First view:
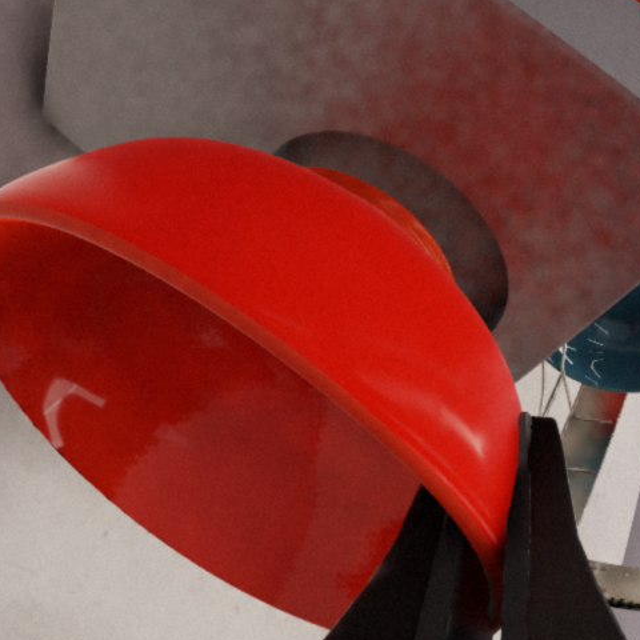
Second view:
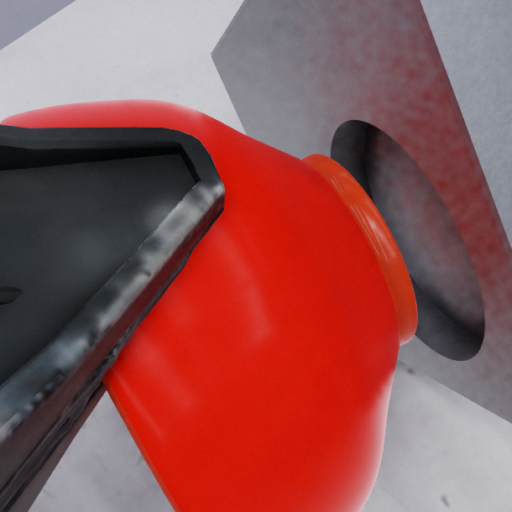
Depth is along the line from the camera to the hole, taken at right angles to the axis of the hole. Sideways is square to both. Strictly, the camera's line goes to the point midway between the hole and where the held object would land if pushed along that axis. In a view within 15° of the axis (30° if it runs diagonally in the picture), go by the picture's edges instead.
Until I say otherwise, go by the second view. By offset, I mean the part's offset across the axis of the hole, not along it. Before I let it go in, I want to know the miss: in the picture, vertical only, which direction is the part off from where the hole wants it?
Up

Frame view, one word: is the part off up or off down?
up

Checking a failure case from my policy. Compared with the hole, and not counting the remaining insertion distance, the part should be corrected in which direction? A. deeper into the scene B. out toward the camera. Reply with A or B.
B

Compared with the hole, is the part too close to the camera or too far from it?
Too far
